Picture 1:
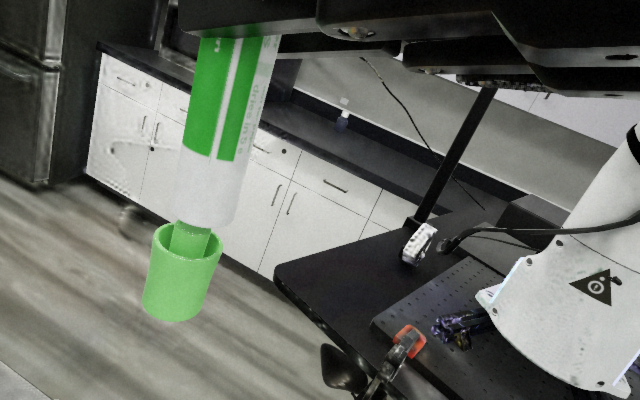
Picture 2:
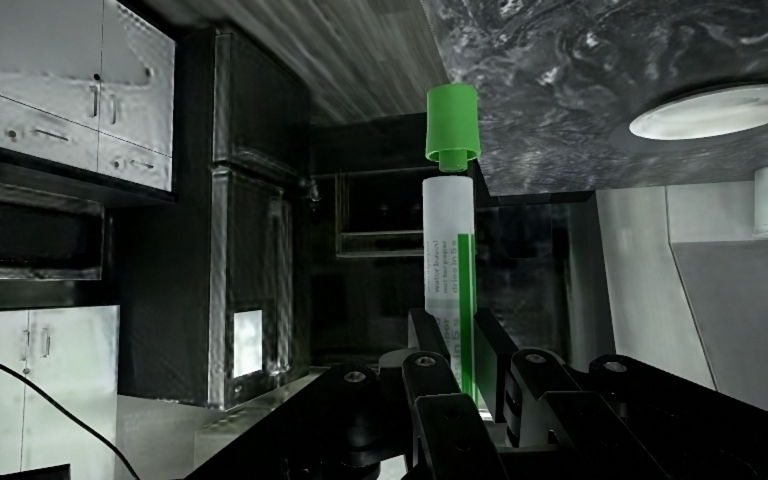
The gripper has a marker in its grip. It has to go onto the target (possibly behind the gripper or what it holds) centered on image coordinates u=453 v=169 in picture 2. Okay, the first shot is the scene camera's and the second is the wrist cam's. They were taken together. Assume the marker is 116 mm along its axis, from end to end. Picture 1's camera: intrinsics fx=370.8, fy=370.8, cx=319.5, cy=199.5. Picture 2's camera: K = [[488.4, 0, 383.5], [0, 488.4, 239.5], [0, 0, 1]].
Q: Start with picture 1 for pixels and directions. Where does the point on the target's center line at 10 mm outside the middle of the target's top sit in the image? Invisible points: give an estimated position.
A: [202, 193]

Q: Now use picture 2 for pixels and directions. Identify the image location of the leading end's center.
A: [447, 179]

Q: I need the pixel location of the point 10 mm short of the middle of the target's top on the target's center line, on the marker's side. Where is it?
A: [453, 198]

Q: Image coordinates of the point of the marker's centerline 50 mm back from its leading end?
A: [451, 326]

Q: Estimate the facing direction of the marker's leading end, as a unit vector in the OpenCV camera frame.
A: [-0.02, -1.00, 0.03]

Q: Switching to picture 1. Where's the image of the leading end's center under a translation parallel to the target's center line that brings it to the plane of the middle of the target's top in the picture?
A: [199, 223]

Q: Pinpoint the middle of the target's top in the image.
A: [193, 225]

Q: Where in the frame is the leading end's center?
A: [202, 213]

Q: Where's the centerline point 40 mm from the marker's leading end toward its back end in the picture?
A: [235, 65]

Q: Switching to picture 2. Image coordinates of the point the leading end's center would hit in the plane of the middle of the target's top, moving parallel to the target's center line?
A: [447, 169]

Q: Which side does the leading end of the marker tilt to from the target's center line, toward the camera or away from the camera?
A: Toward

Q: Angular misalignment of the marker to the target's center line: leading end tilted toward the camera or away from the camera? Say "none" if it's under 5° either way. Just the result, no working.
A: none

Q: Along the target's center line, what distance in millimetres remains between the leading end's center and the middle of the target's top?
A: 3.3 mm

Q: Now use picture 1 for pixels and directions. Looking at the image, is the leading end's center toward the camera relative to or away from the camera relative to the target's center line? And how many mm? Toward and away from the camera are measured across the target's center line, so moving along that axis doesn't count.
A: Away, 1.5 mm

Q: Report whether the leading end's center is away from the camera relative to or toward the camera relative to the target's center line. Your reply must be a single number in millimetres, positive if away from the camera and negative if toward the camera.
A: 1.5
